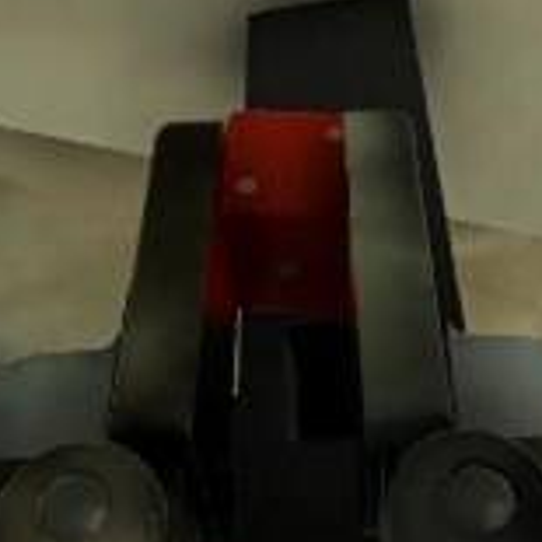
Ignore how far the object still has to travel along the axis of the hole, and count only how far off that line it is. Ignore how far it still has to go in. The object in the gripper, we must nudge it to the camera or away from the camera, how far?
To the camera, 2 mm.

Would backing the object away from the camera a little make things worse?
Yes

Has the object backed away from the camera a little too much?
Yes

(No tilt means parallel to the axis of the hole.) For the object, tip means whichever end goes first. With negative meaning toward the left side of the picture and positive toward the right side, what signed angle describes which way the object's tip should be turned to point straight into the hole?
+8.5°

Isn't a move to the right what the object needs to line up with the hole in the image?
Yes

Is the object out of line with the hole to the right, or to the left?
left

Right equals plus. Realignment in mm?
2 mm

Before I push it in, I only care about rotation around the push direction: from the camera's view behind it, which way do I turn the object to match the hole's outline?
Counterclockwise

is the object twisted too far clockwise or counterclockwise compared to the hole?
clockwise

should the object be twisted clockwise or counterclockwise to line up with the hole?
counterclockwise

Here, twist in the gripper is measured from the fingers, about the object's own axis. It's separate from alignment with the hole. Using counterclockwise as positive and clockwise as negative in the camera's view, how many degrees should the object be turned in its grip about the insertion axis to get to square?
+7.1°

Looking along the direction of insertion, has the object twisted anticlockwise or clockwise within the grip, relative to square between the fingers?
clockwise

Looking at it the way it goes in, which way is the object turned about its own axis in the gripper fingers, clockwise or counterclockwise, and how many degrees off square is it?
7.1° clockwise
